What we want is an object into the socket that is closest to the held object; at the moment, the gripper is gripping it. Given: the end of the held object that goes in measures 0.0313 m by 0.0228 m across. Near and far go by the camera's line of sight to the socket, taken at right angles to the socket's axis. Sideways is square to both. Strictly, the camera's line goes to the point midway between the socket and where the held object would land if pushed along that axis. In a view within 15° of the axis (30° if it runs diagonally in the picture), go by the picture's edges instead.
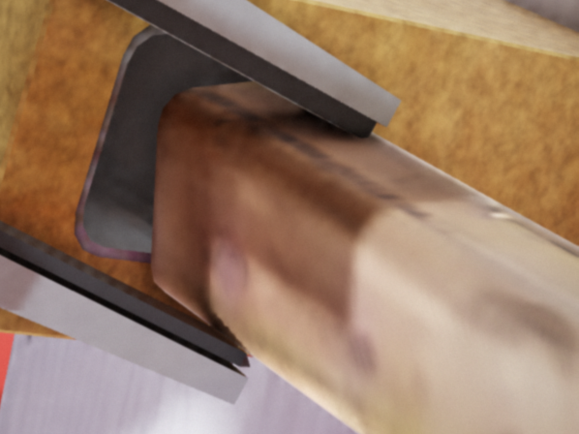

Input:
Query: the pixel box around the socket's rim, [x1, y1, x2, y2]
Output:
[73, 27, 271, 260]

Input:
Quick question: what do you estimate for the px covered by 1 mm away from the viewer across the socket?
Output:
5.6

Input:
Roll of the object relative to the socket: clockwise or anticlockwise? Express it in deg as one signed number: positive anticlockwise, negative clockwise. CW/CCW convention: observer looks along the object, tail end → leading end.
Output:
15

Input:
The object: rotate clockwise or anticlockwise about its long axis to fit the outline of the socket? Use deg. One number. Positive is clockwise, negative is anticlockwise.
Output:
15

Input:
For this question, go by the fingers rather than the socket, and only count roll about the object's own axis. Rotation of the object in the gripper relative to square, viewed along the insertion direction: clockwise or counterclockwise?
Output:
Counterclockwise

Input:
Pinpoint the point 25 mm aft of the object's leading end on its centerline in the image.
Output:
(309, 240)

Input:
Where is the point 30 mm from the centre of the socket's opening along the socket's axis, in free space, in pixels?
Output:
(291, 220)

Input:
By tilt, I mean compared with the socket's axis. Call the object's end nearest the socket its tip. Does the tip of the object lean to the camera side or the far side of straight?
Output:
It leans to the far side, by 3°.

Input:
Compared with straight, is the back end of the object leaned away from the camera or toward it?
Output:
Toward the camera

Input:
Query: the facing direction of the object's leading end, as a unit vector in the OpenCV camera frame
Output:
[-0.49, -0.31, 0.81]

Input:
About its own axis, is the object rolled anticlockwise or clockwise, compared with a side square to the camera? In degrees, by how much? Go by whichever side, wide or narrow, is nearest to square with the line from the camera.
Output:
34 deg anticlockwise

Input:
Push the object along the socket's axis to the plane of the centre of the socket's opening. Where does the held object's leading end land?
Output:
(214, 180)

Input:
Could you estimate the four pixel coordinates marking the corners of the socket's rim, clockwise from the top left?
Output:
(138, 27), (271, 53), (206, 260), (73, 243)

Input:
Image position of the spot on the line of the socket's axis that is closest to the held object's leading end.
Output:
(177, 150)

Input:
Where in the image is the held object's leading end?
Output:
(218, 183)

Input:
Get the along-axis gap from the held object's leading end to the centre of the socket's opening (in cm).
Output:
0.1

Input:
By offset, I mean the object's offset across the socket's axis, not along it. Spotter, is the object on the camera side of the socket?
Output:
No

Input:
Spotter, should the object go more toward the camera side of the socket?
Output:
Yes

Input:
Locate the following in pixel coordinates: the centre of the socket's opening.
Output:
(173, 147)

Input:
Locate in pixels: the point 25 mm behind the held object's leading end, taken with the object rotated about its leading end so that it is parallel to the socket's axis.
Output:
(317, 245)
